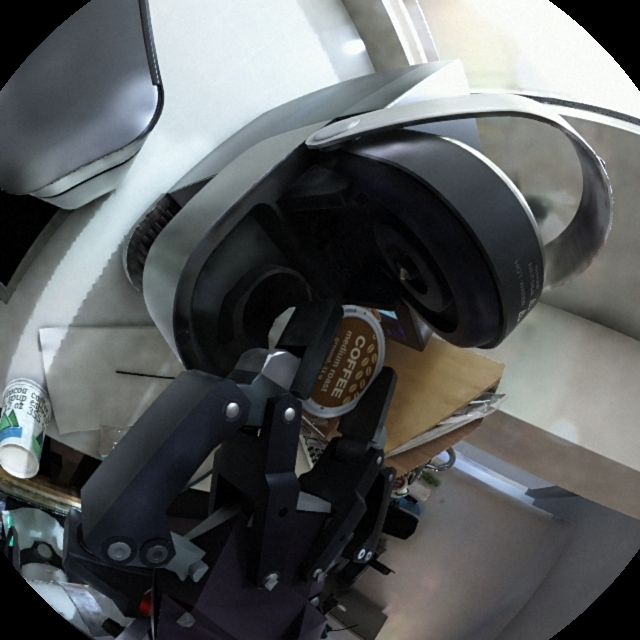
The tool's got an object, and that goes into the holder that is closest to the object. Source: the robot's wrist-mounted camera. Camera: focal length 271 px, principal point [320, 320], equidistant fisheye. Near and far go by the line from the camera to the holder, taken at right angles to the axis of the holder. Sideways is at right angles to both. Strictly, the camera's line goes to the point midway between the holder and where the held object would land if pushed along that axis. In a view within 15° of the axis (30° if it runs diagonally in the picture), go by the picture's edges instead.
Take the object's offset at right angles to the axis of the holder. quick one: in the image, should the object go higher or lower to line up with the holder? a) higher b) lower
a
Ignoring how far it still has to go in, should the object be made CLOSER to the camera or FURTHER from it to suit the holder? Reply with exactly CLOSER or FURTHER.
CLOSER
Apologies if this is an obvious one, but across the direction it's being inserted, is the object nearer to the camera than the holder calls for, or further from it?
further
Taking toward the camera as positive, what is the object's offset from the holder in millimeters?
-14 mm
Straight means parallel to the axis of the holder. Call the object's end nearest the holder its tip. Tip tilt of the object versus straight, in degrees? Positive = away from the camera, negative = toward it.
+15°
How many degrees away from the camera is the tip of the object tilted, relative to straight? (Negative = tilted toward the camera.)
15°
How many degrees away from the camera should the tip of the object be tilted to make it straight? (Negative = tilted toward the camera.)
-15°
